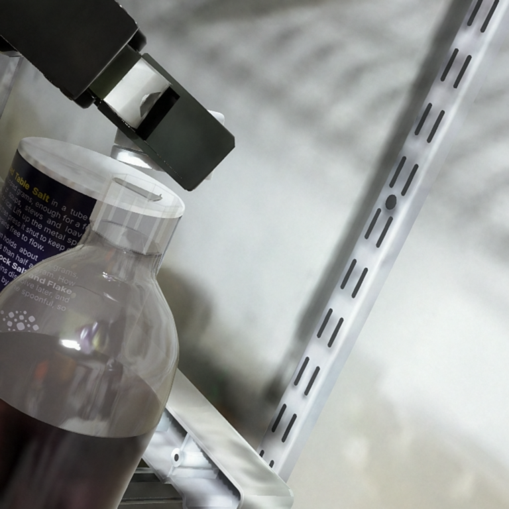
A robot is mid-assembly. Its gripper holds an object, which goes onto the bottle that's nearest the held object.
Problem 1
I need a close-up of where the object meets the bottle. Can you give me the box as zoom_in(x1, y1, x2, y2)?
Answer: zoom_in(90, 100, 250, 260)
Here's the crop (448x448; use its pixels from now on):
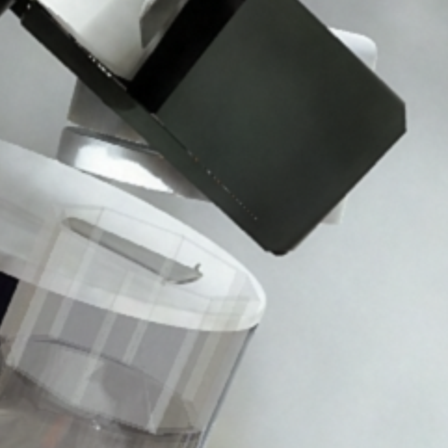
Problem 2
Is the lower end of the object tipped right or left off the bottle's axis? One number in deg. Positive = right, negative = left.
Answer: 10.3
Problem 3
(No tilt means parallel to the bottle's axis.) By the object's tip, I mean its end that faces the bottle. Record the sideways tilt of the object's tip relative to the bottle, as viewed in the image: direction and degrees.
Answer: Right, 10.3°
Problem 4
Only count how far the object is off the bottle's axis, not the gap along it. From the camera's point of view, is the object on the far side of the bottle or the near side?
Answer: The near side
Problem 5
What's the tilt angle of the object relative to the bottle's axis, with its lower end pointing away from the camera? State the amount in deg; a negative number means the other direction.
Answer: -10.1
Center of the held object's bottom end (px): (198, 193)
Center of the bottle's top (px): (156, 251)
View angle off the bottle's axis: 75.6°
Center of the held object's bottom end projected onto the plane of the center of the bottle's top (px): (156, 293)
